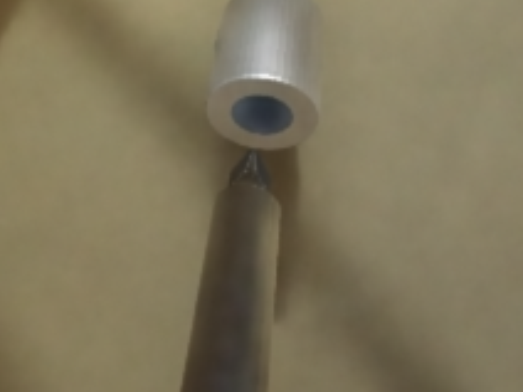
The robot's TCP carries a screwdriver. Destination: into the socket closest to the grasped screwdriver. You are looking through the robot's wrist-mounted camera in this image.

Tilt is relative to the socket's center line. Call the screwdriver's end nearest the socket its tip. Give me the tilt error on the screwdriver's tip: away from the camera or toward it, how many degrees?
Away from the camera, 11°
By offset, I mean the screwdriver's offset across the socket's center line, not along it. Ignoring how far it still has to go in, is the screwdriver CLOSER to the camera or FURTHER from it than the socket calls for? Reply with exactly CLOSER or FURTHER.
CLOSER
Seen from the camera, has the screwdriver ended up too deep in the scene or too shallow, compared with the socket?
Too shallow
